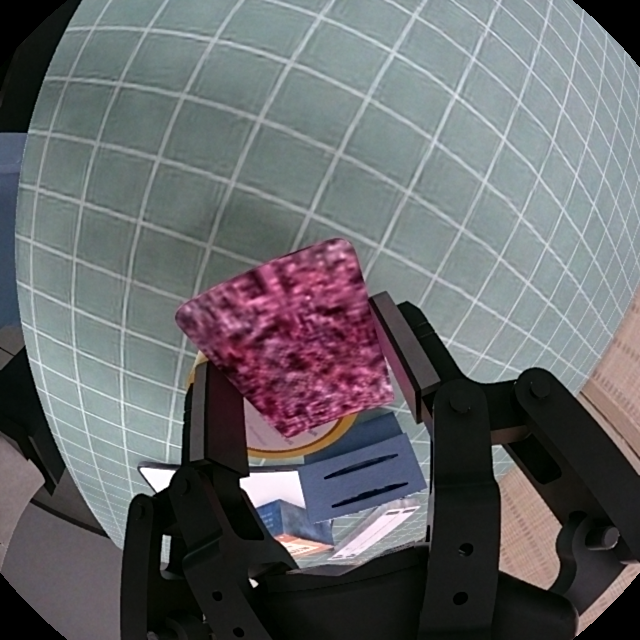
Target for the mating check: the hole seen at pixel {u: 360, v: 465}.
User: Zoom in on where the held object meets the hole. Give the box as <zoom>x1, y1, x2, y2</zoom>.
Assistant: <zoom>190, 240, 500, 550</zoom>
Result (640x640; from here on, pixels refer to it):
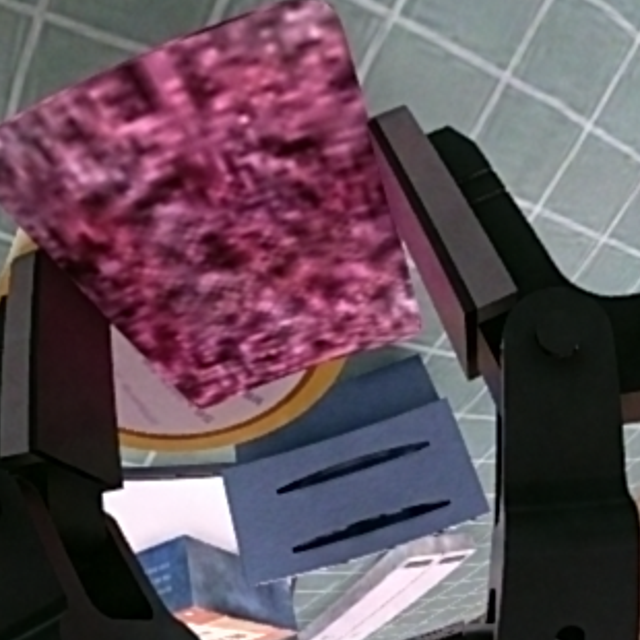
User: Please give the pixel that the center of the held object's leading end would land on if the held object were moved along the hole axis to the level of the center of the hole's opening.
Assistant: (352, 436)
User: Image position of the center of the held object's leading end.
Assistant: (308, 370)
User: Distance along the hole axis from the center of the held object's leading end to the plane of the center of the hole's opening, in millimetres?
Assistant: Can't tell exactly when looking along the axis: probably 71 to 93 mm. A look from the side would settle it.
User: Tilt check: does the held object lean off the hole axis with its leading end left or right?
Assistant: right
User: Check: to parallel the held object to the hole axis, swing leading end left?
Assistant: yes
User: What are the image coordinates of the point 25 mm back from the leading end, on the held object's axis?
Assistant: (274, 316)
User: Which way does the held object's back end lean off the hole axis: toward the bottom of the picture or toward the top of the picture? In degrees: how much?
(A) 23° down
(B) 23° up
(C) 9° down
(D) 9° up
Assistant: D
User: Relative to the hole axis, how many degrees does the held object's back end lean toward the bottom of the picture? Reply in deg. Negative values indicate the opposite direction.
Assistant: -9
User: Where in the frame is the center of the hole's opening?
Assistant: (351, 466)
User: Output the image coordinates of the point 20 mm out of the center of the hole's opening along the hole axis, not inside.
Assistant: (344, 457)
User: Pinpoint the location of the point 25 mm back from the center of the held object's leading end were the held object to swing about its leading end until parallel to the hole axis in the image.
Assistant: (283, 332)
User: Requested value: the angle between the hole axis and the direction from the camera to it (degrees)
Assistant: 11
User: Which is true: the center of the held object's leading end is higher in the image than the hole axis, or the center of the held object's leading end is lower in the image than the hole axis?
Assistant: higher
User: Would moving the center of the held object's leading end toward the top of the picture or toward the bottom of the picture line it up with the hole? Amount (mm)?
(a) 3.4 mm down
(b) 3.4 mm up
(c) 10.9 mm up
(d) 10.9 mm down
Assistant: d
